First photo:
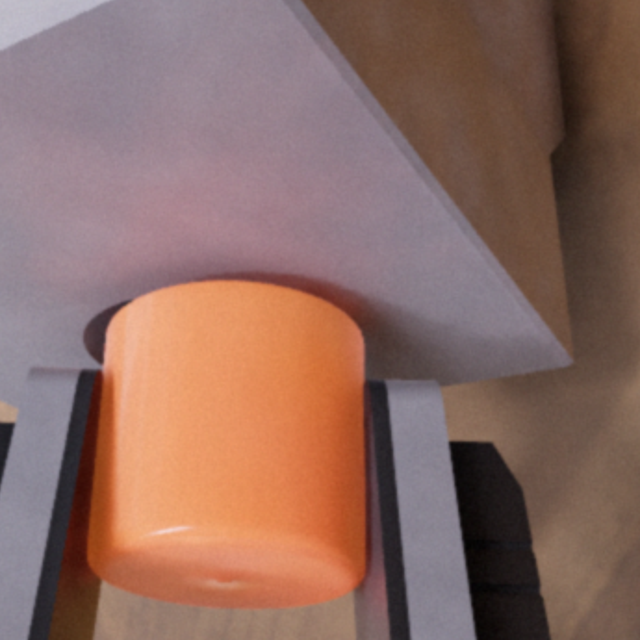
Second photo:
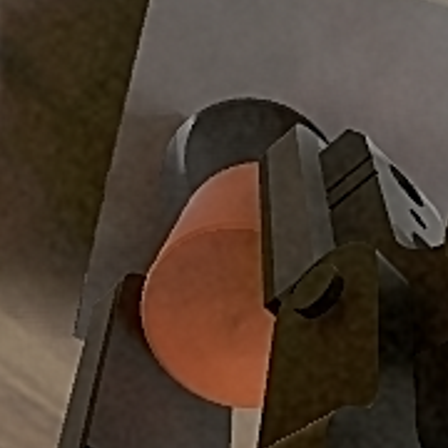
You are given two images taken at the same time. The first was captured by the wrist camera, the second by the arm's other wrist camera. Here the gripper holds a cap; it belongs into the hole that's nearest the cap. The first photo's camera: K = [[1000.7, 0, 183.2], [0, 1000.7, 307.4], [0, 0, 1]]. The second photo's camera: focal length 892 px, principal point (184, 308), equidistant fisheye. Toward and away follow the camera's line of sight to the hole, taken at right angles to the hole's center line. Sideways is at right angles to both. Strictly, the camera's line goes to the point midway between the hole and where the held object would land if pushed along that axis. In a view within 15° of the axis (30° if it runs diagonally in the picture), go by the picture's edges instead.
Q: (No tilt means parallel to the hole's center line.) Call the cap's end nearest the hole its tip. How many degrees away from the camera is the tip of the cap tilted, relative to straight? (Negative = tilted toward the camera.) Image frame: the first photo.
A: 3°
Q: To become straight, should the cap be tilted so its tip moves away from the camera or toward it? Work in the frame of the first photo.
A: It should be tilted so its tip moves toward the camera.
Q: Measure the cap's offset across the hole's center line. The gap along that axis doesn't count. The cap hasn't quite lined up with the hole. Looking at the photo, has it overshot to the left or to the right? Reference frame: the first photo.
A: It has overshot to the right.
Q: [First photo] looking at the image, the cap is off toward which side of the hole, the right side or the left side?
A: the right side
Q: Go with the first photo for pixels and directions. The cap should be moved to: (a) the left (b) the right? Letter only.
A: a
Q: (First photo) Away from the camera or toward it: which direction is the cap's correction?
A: Away from the camera.
